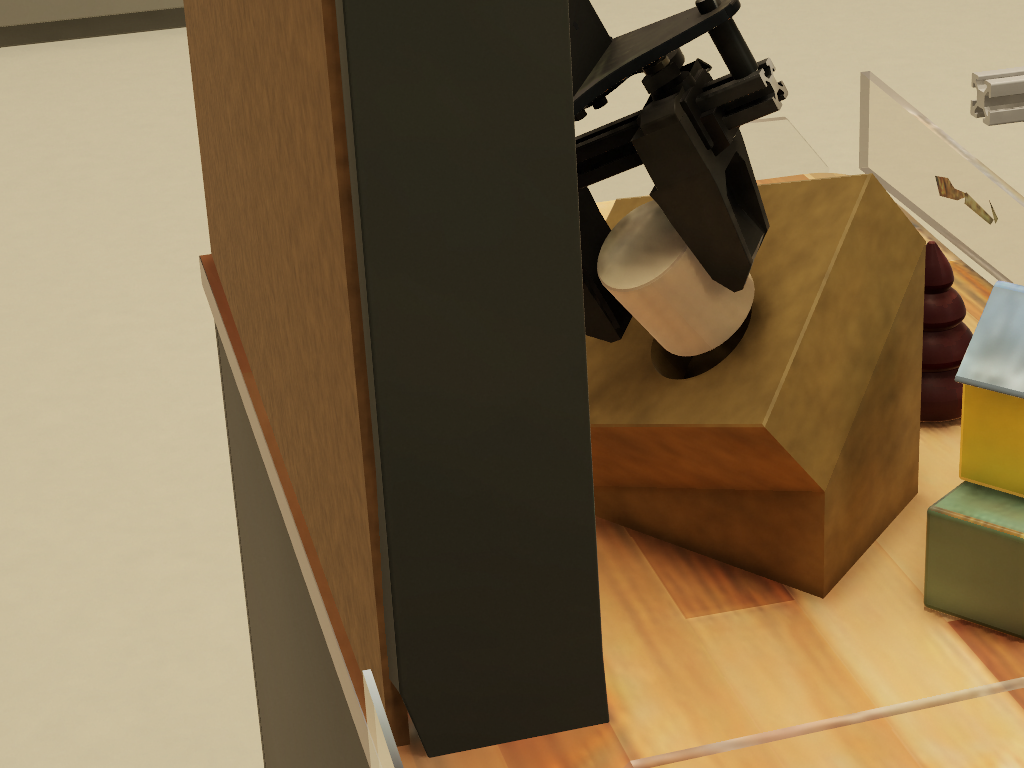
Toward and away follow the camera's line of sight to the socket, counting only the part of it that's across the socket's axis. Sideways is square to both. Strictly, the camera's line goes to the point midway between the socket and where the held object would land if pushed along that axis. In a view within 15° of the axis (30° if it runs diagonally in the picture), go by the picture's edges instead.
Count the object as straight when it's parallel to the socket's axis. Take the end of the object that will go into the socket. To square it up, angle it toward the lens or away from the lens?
Toward the lens
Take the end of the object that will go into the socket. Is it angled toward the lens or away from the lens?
Away from the lens
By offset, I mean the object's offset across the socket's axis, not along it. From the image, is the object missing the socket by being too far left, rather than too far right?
No
